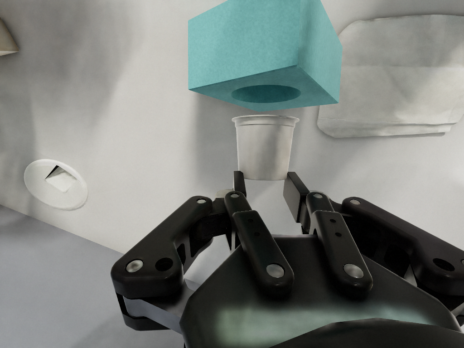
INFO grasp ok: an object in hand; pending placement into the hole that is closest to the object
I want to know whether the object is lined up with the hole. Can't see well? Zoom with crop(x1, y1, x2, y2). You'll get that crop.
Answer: crop(190, 50, 360, 220)
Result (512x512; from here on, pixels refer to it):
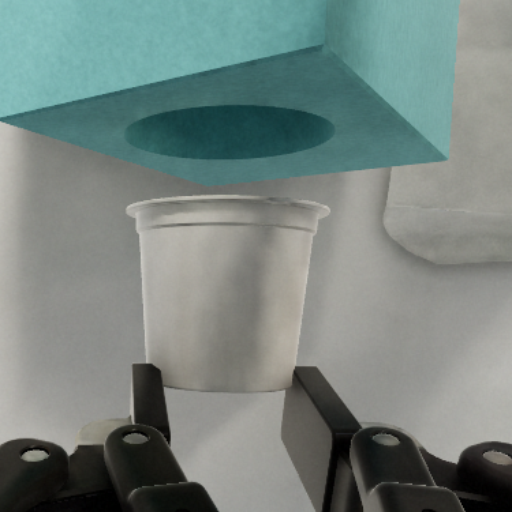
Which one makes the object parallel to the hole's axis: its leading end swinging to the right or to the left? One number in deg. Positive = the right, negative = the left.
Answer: 0
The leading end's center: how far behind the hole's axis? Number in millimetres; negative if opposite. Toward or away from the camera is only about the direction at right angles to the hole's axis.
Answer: -6.8
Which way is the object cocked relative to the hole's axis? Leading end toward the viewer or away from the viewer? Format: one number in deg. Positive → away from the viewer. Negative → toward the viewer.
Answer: 0
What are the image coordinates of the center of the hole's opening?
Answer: [226, 136]
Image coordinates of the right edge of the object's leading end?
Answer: [328, 211]
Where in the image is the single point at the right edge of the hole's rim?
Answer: [334, 134]
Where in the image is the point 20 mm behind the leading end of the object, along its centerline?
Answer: [222, 290]
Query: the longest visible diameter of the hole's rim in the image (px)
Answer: 212
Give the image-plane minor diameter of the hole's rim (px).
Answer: 54
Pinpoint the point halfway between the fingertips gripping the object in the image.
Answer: [218, 399]
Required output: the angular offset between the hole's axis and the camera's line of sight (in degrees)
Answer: 76
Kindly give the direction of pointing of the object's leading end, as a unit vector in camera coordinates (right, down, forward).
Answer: [0.02, -0.99, -0.11]
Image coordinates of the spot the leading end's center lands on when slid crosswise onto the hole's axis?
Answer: [224, 214]
